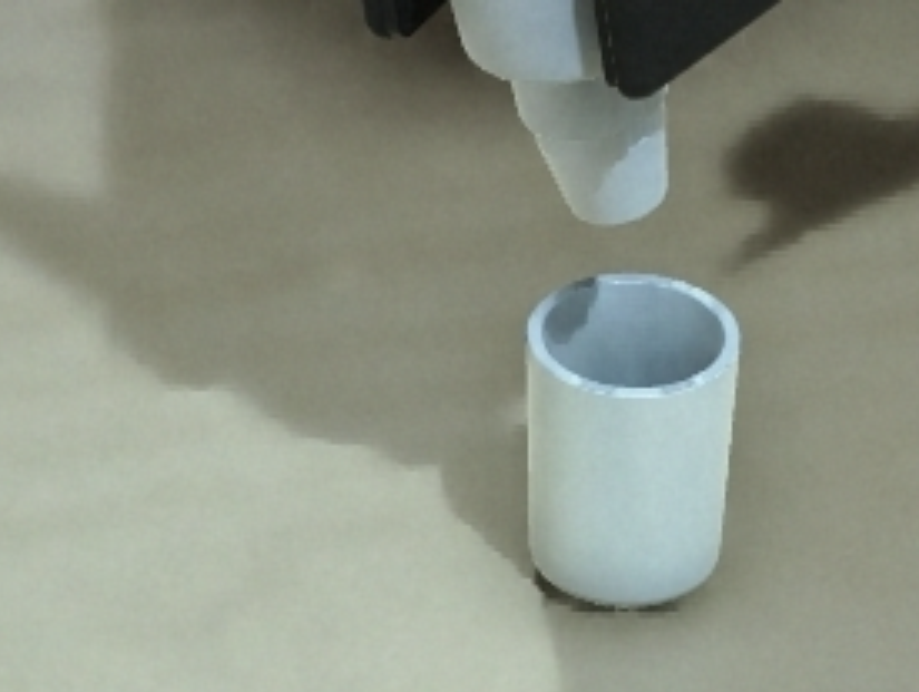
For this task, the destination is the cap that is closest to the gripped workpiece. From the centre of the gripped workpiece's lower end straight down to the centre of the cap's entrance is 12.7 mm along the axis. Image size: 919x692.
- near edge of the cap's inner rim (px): (631, 387)
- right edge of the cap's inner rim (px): (725, 337)
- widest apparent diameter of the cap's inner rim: 182 px
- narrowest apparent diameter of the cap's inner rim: 104 px
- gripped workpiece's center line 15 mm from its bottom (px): (575, 25)
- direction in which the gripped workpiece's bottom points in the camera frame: [0.21, 0.75, 0.63]
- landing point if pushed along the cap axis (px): (615, 352)
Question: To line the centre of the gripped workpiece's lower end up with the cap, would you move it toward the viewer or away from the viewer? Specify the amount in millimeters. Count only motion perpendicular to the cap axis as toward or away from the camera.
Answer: away, 2 mm
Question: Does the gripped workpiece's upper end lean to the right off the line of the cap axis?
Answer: no
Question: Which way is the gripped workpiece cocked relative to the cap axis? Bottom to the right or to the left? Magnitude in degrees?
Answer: right, 13°
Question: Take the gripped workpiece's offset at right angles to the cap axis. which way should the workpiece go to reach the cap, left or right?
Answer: right
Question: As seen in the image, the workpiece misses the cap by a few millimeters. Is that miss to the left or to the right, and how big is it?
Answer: To the left, 1 mm
